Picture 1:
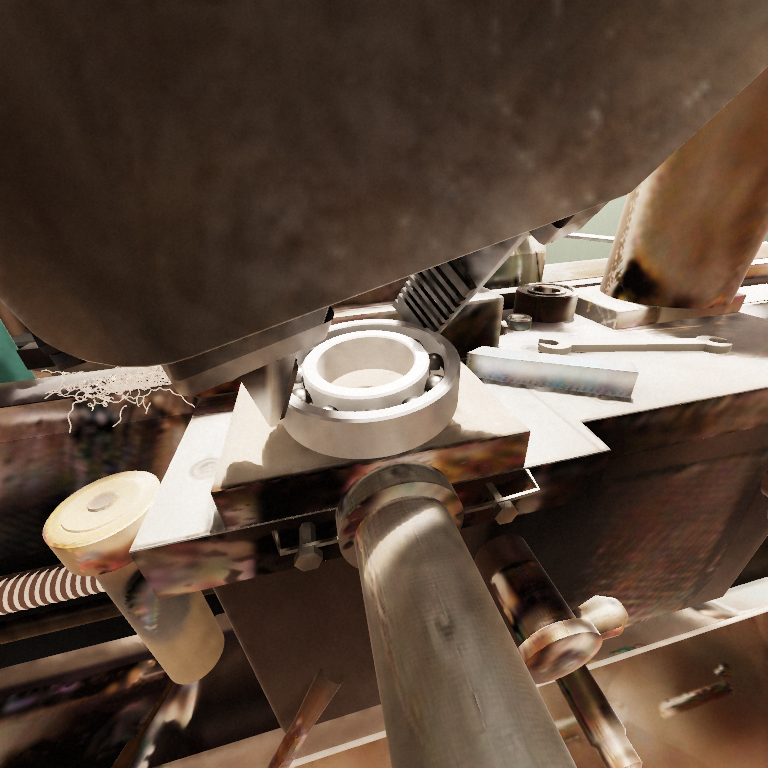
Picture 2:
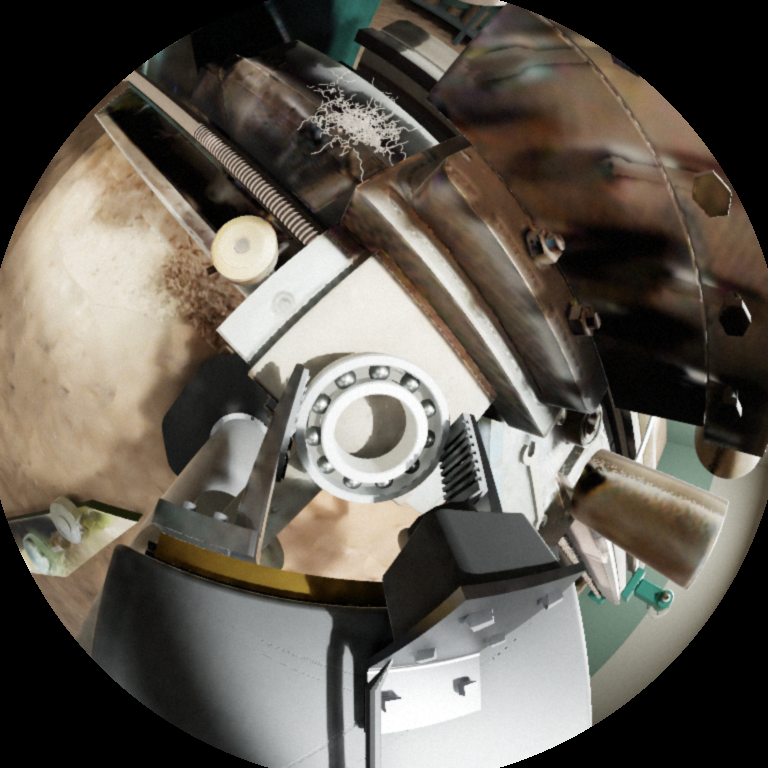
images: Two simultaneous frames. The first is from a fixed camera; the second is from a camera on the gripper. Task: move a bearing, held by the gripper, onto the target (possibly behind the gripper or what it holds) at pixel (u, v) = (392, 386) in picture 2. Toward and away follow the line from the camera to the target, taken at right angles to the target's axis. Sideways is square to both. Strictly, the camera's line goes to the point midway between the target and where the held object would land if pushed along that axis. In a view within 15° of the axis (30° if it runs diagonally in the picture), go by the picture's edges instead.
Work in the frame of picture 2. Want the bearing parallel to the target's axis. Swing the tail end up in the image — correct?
yes
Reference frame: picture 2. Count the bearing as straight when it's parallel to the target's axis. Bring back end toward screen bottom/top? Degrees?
Toward screen top, 5°
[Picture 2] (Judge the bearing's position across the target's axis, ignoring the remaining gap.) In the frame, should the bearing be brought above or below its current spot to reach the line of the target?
Above
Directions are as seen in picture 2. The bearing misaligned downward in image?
Yes
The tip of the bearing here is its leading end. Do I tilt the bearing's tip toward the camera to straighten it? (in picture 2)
Yes.
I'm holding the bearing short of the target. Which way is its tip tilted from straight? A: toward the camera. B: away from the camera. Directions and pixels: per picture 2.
B
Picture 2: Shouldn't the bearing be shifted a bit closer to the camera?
No
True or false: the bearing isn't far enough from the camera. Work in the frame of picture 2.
True
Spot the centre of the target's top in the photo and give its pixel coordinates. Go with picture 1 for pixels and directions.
(361, 393)
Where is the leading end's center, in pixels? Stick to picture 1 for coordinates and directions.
(369, 394)
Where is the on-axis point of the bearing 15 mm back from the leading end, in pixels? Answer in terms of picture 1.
(365, 363)
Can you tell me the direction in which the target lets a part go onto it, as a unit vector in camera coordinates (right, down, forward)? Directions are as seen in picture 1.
[0.05, 0.87, 0.48]
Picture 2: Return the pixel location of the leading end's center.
(369, 424)
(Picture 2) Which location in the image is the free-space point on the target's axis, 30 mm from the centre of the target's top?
(416, 395)
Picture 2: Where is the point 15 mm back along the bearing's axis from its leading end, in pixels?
(375, 434)
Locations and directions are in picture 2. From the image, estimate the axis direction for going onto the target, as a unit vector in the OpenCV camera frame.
[-0.32, -0.12, 0.94]
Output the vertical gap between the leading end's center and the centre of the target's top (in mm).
12.5 mm
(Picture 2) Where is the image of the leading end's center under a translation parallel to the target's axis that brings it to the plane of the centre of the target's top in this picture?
(363, 418)
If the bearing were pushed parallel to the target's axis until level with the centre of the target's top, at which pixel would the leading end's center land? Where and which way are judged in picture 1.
(371, 420)
